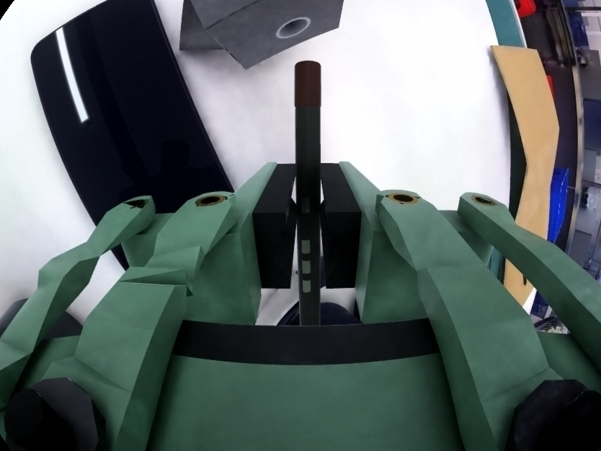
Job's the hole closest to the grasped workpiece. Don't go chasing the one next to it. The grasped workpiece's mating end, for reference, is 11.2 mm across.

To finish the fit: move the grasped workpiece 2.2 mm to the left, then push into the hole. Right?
No. That move goes the wrong way. Swing the grasped workpiece's tail end 25 degrees to the right and 5 degrees further from the camera, pivoting on its leading end. Shift the grasped workpiece 2.2 mm to the right. Then guide it straight in.
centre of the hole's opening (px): (293, 28)
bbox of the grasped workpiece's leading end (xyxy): [294, 59, 320, 67]
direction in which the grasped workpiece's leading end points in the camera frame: [0.00, -0.96, -0.28]
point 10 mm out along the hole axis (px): (303, 45)
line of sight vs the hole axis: 64 degrees
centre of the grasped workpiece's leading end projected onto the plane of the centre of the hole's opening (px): (288, 29)
